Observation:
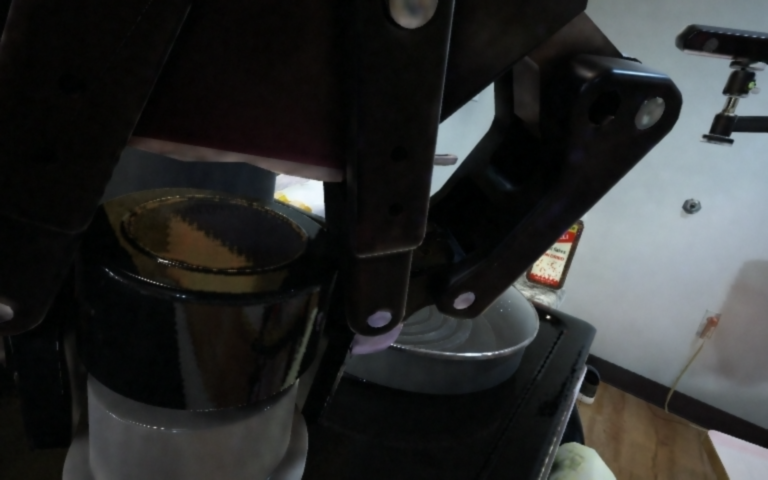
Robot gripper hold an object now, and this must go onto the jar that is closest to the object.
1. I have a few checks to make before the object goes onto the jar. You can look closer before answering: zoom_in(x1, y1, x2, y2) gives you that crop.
zoom_in(0, 30, 450, 480)
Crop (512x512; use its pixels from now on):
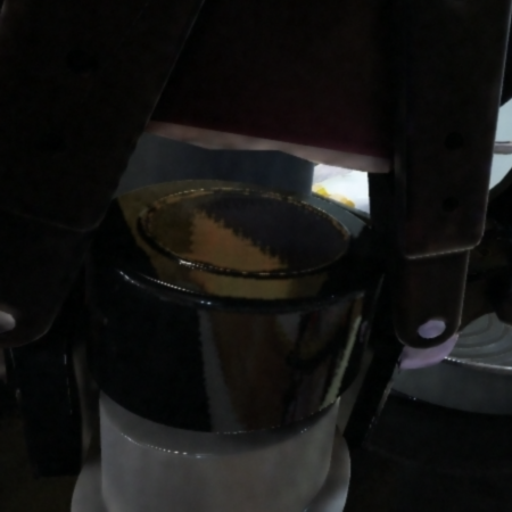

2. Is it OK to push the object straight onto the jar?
Not yet. Tilt the object's rear end 2° to the left and 6° away from the viewer, pivoting on its bottom. Shift the object 2.5 mm toward the viewer. Then guide it straight on.

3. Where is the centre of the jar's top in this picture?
(232, 374)

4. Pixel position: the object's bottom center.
(240, 335)

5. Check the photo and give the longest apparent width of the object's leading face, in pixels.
278 px

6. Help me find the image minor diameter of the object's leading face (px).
161 px

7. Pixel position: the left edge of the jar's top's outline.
(102, 378)

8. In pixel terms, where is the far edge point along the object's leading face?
(244, 272)

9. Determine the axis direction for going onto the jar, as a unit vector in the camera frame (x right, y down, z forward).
[-0.19, 0.93, 0.31]

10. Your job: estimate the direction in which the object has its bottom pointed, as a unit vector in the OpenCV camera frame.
[-0.26, 0.89, 0.38]

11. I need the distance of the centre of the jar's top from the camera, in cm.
9.6 cm

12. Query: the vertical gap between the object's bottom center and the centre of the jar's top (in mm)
6.3 mm

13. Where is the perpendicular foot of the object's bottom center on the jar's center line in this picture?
(234, 343)

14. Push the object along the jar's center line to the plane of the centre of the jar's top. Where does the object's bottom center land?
(238, 365)

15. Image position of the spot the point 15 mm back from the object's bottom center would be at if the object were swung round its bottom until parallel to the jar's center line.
(245, 258)
